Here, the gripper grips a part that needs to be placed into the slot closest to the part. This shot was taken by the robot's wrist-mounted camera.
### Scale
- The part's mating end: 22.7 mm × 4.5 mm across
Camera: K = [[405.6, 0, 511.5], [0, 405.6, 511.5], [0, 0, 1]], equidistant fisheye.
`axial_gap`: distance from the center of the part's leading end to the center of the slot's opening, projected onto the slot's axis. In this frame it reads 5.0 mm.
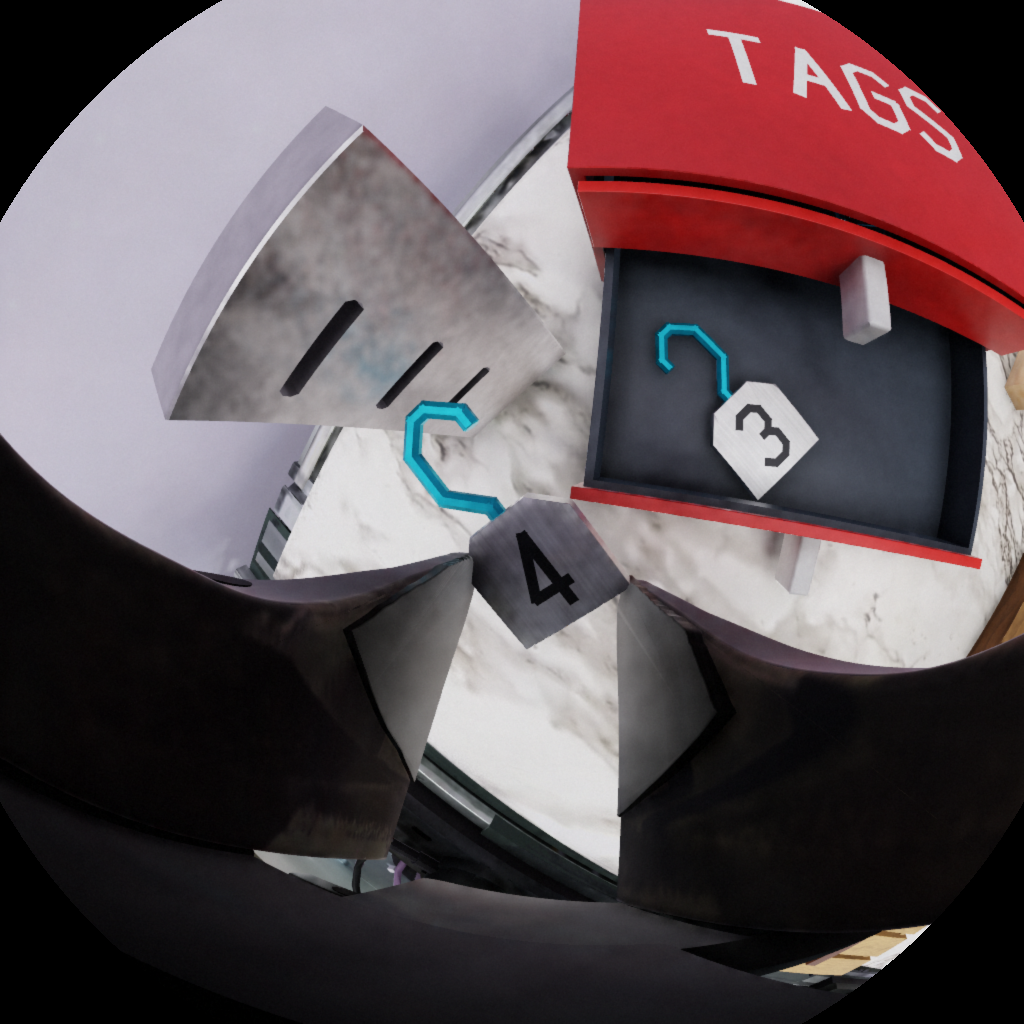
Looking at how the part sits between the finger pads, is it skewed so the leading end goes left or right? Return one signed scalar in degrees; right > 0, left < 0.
-45
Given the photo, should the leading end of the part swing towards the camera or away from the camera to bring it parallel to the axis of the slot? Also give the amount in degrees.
Away, 8°
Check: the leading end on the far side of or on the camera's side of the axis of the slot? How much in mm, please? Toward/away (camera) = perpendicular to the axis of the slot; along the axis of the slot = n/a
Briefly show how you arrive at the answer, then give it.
Leading end at [415, 408], slot at [408, 376]
Gap along the axis ≈ 5.0 mm
Pushed straight in, it lands at [404, 395]
Its miss has a component of 12.4 px away from the camera
Scale that way ≈ 1.82 px/mm
Offset = 12.4 / 1.82 = 6.8 mm
Answer: Far side, 6.8 mm
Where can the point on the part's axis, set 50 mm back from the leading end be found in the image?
[533, 559]
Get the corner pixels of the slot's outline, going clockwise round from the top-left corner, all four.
[435, 339], [445, 344], [385, 409], [373, 407]
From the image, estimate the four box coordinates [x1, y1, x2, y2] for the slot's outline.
[373, 339, 445, 409]
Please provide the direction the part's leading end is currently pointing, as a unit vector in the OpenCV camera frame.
[-0.62, -0.79, -0.05]
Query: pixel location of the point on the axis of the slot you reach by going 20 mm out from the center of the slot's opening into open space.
[455, 434]
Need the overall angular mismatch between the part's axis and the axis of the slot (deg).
8°
